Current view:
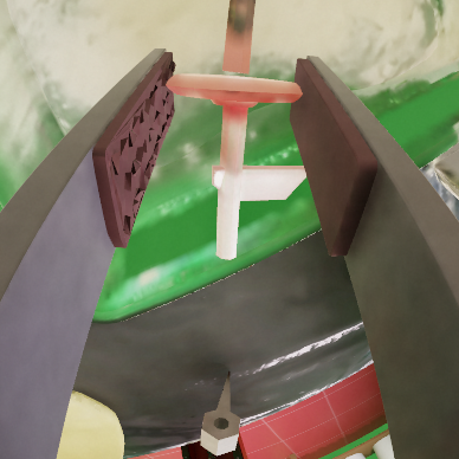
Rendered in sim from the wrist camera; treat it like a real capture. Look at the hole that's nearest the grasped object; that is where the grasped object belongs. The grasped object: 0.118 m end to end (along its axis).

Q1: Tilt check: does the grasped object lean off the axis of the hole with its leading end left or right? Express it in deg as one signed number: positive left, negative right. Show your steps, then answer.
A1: Leading end at (226, 254)
50 mm back along its center line: (237, 98)
If it were straight, that would be at (240, 98)
The difference has a component of 2.9 px left
At about 3.58 px/mm, that's 2.9 / 3.58 = 0.8 mm
Its back end leans asin(0.8 / 50) = 1° that way, so its leading end points right
Answer: -1
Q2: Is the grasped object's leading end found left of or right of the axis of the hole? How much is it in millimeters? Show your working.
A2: Leading end at (226, 254), hole at (221, 423)
Gap along the axis ≈ 117.6 mm
Pushed straight in, it lands at (210, 429)
Its miss has a component of 10.3 px left
Scale that way ≈ 1.86 px/mm
Offset = 10.3 / 1.86 = 5.5 mm
Answer: 5.5 mm left
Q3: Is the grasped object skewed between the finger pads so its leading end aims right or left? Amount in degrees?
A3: 1° left
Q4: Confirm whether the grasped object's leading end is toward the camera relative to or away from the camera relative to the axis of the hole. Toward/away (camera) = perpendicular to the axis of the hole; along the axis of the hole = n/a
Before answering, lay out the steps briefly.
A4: Leading end at (226, 254), hole at (221, 423)
Gap along the axis ≈ 117.6 mm
Pushed straight in, it lands at (210, 429)
Its miss has a component of 7.5 px toward the camera
Scale that way ≈ 1.46 px/mm
Offset = 7.5 / 1.46 = 5.1 mm
Answer: toward
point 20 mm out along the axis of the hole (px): (223, 405)
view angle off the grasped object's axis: 57°
